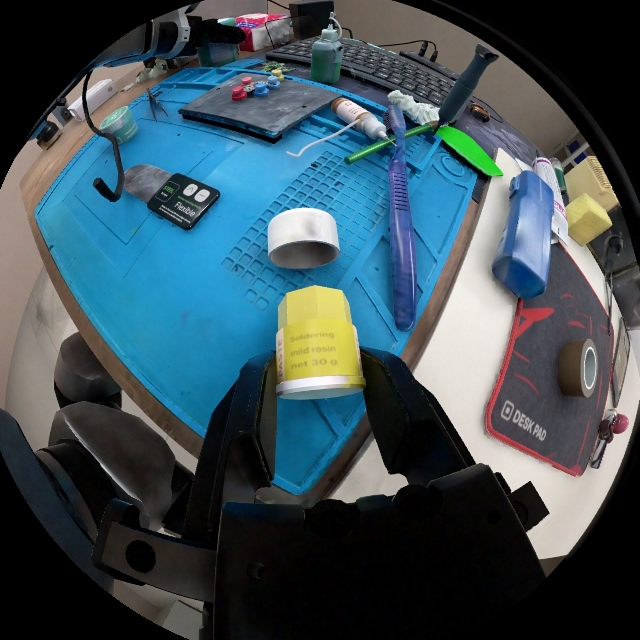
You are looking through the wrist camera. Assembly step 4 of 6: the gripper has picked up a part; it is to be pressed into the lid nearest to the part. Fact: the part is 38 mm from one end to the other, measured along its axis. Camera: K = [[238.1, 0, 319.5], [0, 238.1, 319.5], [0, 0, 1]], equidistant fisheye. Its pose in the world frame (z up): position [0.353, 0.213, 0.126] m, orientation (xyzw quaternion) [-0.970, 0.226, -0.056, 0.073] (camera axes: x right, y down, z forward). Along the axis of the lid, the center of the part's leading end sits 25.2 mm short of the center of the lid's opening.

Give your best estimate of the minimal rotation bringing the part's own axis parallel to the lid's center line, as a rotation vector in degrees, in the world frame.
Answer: [15, -6, 1]
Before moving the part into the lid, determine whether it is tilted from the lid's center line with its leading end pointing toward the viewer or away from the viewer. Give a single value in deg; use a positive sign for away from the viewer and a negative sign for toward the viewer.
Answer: 16
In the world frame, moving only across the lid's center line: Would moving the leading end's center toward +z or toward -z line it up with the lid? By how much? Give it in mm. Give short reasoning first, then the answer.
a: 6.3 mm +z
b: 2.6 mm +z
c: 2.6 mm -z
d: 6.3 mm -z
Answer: Move to the right ≈ -2.6 mm, along [0.93, -0.37, 0.06]
Move away from the viewer ≈ 6.1 mm, along [0.06, 0.00, -1.00]
z: -2.6 × 0.06 + 6.1 × -1.0 = -6.3 mm
Answer: d
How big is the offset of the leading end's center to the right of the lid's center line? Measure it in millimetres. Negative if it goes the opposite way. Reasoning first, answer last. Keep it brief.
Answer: Leading end at (313, 304), lid at (304, 256)
Gap along the axis ≈ 25.2 mm
Pushed straight in, it lands at (309, 250)
Its miss has a component of 5.6 px to the right
Scale that way ≈ 2.13 px/mm
Offset = 5.6 / 2.13 = 2.6 mm
Answer: 2.6
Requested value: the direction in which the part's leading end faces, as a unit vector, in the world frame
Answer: [0.37, 0.89, -0.26]
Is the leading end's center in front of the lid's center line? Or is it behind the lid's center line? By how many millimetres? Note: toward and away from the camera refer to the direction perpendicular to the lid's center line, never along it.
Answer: 6.1 mm in front
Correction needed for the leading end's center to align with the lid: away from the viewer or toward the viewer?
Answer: Away
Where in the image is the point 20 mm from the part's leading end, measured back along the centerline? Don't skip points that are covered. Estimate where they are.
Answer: (317, 349)
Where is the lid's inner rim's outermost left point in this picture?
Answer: (271, 259)
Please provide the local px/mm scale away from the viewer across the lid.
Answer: 0.8
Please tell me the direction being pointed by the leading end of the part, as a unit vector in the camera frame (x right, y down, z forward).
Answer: [-0.09, -0.91, 0.41]
